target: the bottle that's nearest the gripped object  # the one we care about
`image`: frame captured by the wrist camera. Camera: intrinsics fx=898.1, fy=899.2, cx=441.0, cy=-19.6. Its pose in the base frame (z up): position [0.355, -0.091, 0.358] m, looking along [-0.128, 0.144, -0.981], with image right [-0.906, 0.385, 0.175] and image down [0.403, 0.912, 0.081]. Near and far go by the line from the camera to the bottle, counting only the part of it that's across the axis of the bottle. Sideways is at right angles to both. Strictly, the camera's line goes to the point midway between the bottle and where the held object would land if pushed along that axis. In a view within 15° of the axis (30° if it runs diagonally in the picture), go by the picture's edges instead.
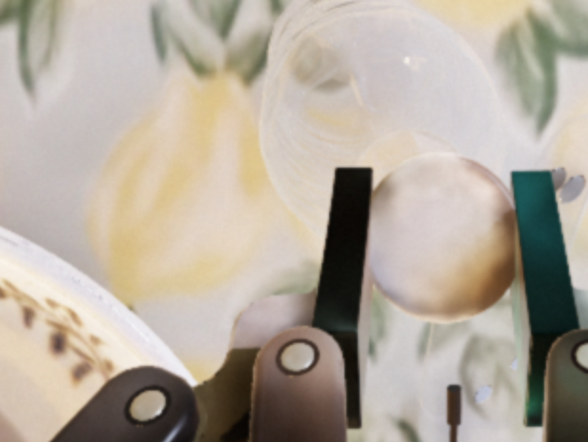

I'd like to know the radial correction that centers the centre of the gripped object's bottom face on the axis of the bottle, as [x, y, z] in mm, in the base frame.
[2.1, -4.1, 0.0]

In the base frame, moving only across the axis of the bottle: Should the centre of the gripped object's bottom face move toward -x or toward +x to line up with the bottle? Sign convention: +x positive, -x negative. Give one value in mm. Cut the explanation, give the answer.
2

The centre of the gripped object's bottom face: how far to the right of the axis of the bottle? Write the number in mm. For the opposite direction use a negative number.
2

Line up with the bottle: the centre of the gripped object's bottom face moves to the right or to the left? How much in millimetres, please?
Left, 2 mm

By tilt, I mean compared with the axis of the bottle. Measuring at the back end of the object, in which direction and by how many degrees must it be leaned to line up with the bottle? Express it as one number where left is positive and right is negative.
-3°

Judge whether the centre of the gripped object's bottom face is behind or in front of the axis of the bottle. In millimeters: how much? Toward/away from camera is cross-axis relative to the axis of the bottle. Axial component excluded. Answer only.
Behind, 4 mm

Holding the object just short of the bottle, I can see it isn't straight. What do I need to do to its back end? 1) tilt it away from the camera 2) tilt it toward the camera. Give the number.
1

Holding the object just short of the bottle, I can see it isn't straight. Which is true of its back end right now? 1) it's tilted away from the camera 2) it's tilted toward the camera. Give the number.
2

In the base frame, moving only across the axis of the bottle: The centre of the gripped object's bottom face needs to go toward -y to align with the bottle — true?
Yes
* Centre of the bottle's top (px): (417,204)
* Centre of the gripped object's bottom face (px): (441,228)
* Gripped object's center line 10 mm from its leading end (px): (442,236)
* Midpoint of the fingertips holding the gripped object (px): (441,214)
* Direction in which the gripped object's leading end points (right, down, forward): [-0.01, 0.15, 0.99]
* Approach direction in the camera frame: [-0.17, -0.08, 0.98]
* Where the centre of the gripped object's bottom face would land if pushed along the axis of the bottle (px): (436,218)
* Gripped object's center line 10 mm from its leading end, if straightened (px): (451,249)
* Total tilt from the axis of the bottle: 16°
